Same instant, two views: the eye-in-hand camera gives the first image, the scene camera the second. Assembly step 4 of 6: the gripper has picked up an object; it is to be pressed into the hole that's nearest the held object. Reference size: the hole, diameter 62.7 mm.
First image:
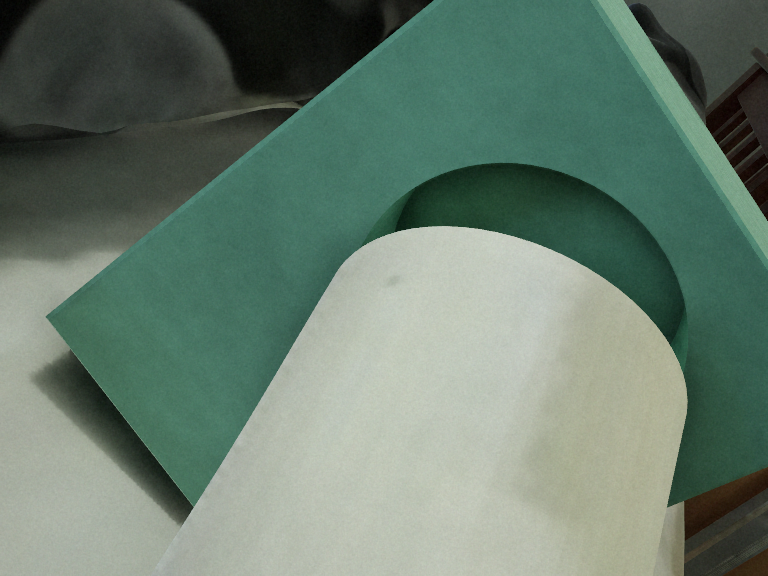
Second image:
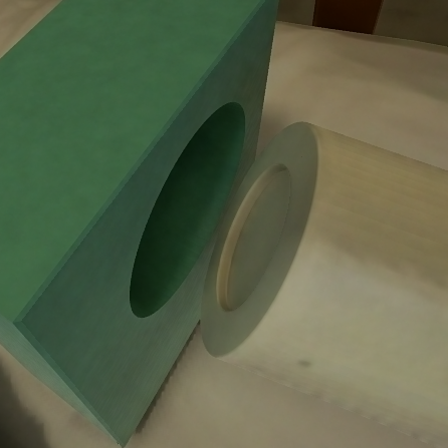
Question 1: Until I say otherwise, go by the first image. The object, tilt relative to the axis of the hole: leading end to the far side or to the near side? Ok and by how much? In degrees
Near side, 25°
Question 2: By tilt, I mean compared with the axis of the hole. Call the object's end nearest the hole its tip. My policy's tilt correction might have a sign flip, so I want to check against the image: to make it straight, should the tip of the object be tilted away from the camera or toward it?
The tip should be tilted away from the camera.
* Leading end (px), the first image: (495, 367)
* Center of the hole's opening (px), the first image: (507, 331)
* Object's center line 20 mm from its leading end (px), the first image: (455, 463)
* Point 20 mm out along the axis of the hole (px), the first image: (485, 378)
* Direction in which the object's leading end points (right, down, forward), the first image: [0.39, -0.68, 0.62]
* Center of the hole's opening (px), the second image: (193, 213)
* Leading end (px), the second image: (248, 235)
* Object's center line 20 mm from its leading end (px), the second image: (326, 265)
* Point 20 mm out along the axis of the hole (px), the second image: (267, 246)
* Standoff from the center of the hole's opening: 14.9 mm
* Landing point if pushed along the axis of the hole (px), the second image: (194, 211)
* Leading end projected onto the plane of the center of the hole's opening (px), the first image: (510, 332)
